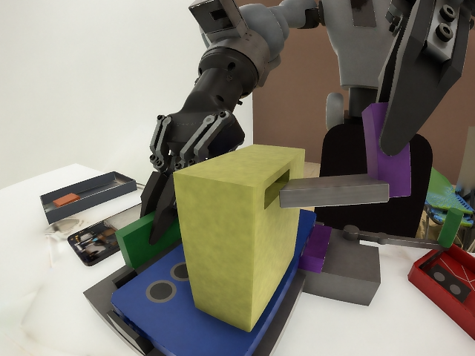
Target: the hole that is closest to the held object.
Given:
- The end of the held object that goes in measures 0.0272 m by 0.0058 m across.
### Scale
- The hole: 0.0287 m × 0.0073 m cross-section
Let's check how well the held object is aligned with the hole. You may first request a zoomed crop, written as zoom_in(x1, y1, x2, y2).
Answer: zoom_in(240, 110, 440, 310)
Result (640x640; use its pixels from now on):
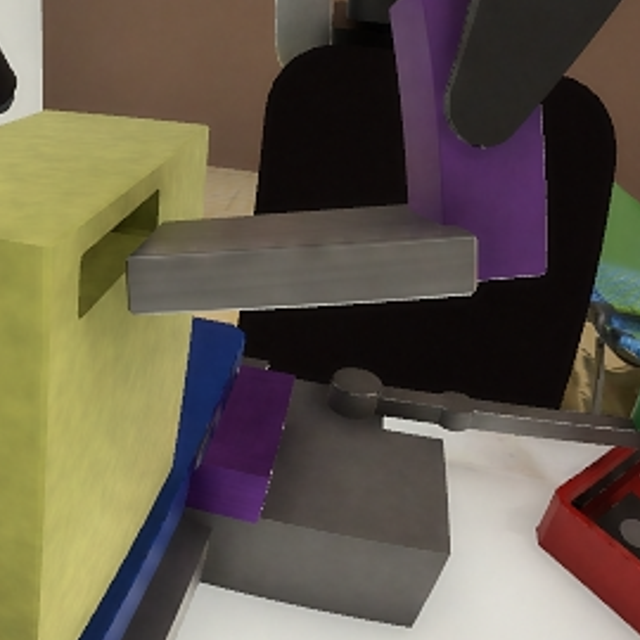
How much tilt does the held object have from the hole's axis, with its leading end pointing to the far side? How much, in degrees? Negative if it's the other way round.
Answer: -5
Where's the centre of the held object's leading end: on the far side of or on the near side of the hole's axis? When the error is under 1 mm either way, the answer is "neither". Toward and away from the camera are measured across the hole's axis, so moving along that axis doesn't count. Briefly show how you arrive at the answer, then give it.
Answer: Leading end at [146, 261], hole at [125, 245]
Gap along the axis ≈ 3.4 mm
Pushed straight in, it lands at [118, 256]
Its miss has a component of 5.1 px to the near side
Scale that way ≈ 2.47 px/mm
Offset = 5.1 / 2.47 = 2.1 mm
Final answer: Near side
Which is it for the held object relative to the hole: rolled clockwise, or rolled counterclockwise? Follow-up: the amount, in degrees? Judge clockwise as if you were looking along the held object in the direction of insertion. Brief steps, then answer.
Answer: Across its leading end, its midline runs from [144, 236] to [148, 286]
Matched to the hole, that would run from [143, 237] to [148, 284]
So it's rolled about 10° clockwise
Final answer: 10° clockwise
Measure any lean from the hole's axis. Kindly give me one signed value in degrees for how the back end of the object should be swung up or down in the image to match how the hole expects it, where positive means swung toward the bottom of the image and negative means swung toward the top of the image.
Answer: +13°
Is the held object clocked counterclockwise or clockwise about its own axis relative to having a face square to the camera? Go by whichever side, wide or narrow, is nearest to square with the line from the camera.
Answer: Counterclockwise
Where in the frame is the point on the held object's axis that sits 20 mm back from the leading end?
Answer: [321, 250]
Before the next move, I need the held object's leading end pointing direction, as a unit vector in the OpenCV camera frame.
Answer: [-0.93, 0.07, 0.37]
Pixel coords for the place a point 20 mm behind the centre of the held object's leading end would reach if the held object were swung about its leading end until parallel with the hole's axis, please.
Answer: [320, 290]
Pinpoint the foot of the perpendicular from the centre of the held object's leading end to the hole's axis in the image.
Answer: [152, 250]
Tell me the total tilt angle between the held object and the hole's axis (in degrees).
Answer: 14
